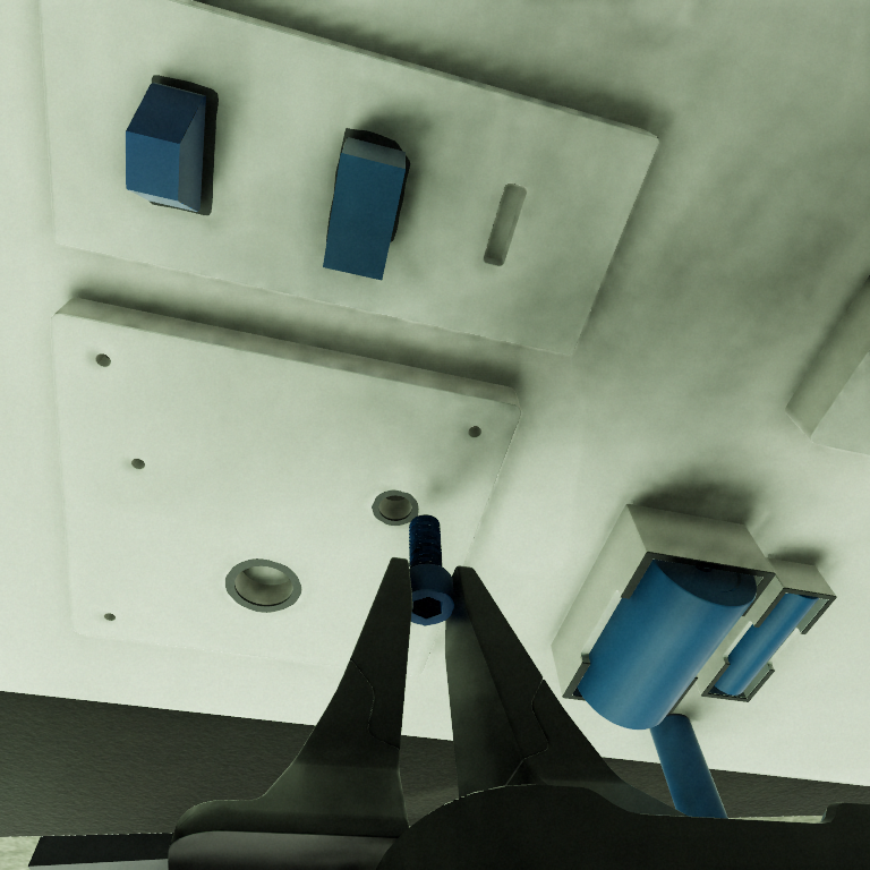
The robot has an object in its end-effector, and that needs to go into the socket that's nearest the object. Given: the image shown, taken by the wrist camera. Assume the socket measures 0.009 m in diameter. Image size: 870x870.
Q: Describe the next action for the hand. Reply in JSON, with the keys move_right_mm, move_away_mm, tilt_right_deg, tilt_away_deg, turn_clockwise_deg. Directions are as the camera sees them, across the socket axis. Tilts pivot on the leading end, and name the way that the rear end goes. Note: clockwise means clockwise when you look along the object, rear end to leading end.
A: {"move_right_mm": -7.8, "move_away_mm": 1.1, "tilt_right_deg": 0, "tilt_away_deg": -1, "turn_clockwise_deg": 0}
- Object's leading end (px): (424, 524)
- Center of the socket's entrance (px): (395, 508)
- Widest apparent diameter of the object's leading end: 31 px
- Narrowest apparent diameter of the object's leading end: 23 px
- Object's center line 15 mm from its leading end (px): (425, 566)
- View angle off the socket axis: 40 degrees
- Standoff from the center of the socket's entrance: 8.1 mm
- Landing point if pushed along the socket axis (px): (423, 504)
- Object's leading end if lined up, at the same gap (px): (395, 528)
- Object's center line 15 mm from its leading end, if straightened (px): (426, 565)
